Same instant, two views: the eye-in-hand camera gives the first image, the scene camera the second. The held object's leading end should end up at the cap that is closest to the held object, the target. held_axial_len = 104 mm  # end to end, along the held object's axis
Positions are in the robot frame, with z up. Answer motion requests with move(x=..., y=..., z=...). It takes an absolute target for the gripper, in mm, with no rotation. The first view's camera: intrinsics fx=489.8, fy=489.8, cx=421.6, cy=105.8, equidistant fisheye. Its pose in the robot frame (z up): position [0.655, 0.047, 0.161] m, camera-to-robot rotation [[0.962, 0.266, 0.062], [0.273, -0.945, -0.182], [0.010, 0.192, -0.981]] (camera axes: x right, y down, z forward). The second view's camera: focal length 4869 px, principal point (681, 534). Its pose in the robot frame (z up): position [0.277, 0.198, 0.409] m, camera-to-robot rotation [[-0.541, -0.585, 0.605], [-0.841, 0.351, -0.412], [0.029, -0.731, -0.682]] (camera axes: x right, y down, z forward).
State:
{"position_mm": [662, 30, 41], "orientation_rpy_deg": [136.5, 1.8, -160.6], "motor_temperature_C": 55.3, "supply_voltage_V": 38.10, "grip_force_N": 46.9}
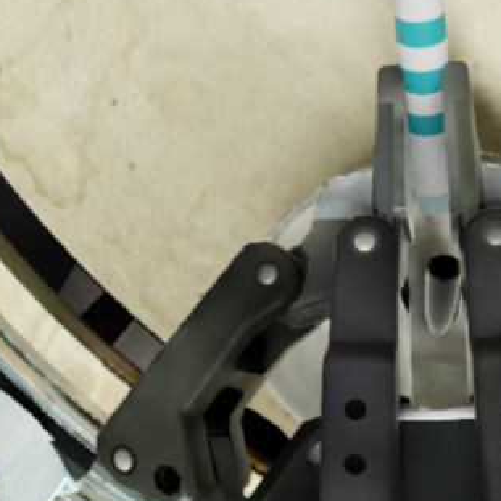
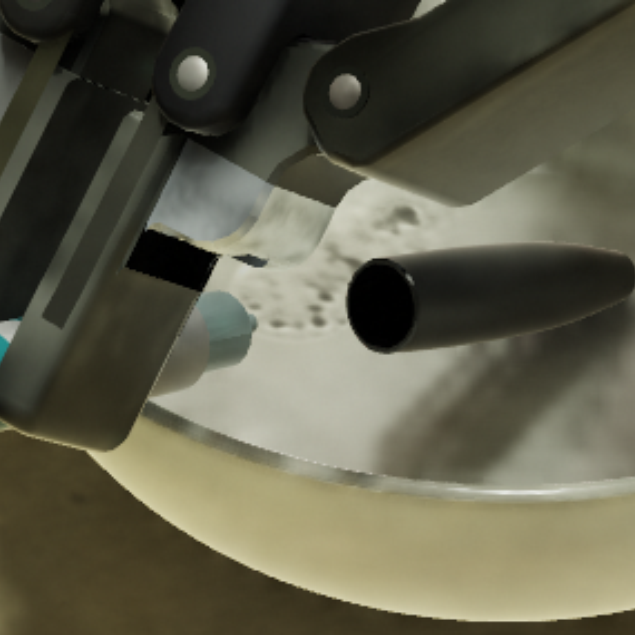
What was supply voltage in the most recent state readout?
38.10 V
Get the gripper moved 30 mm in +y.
move(x=662, y=60, z=41)
